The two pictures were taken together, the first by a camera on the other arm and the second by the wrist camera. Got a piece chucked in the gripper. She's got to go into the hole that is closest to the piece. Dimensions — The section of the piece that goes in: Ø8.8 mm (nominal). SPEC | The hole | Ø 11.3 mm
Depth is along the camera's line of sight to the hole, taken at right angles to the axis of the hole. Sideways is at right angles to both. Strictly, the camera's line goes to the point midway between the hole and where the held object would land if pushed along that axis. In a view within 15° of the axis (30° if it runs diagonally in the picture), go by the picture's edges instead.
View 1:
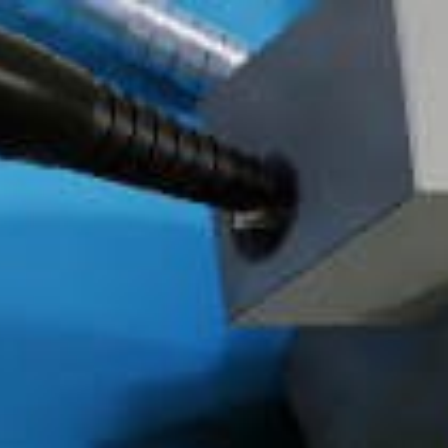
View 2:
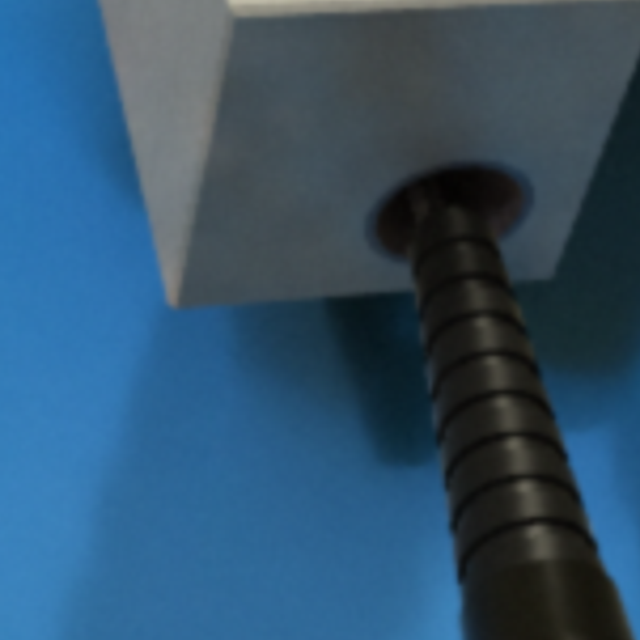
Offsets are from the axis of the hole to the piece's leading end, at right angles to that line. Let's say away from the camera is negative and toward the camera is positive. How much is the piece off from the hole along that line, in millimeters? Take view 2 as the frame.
+2.6 mm
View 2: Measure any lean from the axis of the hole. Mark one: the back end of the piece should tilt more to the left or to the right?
right
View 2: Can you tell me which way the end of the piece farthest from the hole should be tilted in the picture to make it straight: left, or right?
Right
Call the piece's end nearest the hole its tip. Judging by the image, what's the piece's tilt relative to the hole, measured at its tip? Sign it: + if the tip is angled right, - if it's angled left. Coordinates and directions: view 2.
2°
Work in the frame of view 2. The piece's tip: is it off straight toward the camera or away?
Away, by 12°.
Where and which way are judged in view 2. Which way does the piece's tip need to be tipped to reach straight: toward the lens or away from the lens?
Toward the lens, by 12°.
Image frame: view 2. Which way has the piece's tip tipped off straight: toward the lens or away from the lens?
Away from the lens, by 12°.
